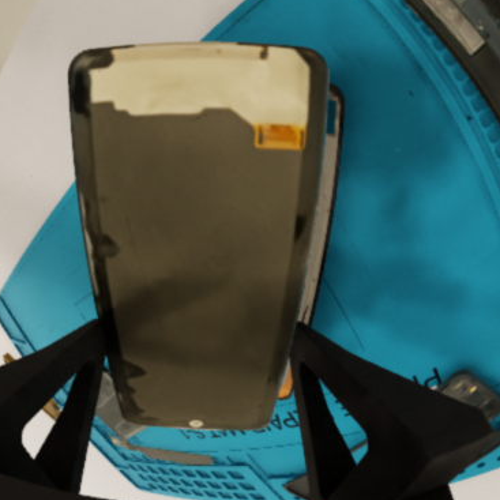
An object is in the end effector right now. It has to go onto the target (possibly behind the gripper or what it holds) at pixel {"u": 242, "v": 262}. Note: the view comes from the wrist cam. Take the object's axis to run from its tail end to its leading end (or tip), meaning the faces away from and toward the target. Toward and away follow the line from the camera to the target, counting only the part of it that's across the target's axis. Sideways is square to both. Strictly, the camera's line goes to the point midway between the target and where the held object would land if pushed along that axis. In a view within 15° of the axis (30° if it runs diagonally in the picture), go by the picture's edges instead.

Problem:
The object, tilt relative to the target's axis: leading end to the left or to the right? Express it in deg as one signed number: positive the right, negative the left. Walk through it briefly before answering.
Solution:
Leading end at (196, 303)
10 mm back along its center line: (195, 323)
If it were straight, that would be at (181, 319)
The difference has a component of 12.5 px to the right
At about 3.28 px/mm, that's 12.5 / 3.28 = 3.8 mm
Its tail end leans asin(3.8 / 10) = 22° that way, so its leading end points to the left
So: -22
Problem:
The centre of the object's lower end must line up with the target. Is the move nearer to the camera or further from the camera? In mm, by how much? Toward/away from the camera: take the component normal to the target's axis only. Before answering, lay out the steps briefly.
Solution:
Leading end at (196, 303), target at (242, 262)
Gap along the axis ≈ 44.0 mm
Pushed straight on, it lands at (243, 254)
Its miss has a component of 7.9 px nearer to the camera
Scale that way ≈ 1.94 px/mm
Offset = 7.9 / 1.94 = 4.1 mm
So: 4.1 mm further
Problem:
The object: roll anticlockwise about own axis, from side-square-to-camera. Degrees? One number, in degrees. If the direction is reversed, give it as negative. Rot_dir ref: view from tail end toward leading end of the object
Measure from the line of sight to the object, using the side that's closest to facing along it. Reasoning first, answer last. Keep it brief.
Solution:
Across its leading end, its midline runs from (95, 298) to (301, 304)
Square to the camera, that would run from (94, 292) to (300, 310)
So it's rolled about 4° anticlockwise
So: 4
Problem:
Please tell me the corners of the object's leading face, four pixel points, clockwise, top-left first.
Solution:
(67, 53), (331, 52), (269, 427), (126, 421)
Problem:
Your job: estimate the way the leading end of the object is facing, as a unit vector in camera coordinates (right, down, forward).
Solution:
[0.06, -0.41, 0.91]
